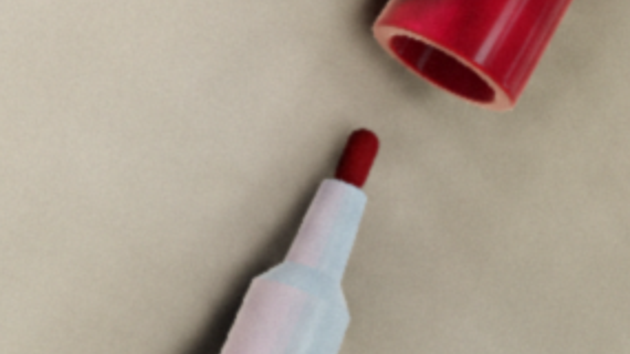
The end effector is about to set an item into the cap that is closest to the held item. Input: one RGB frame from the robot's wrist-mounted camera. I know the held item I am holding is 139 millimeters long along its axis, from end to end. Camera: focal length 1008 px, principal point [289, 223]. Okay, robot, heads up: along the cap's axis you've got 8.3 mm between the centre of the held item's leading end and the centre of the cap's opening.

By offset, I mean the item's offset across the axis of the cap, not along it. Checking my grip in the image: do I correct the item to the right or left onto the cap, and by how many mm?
Right, 3 mm
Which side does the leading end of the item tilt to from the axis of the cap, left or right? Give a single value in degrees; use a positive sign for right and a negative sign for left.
-9
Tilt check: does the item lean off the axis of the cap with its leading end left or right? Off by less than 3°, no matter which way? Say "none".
left
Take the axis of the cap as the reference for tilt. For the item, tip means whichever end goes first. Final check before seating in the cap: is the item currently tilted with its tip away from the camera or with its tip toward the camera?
It is tilted with its tip 10° away from the camera.
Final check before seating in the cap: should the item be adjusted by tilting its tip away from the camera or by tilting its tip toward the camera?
It should be adjusted by tilting its tip 10° toward the camera.
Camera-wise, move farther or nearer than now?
Nearer
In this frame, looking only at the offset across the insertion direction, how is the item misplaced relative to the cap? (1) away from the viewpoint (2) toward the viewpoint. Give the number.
1
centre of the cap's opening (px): [441, 69]
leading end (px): [368, 131]
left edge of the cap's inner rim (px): [389, 39]
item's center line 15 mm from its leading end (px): [318, 256]
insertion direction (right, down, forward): [0.52, -0.86, 0.05]
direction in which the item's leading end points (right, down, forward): [0.37, -0.90, 0.22]
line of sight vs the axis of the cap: 76°
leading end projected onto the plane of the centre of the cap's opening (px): [407, 66]
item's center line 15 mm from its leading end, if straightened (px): [297, 248]
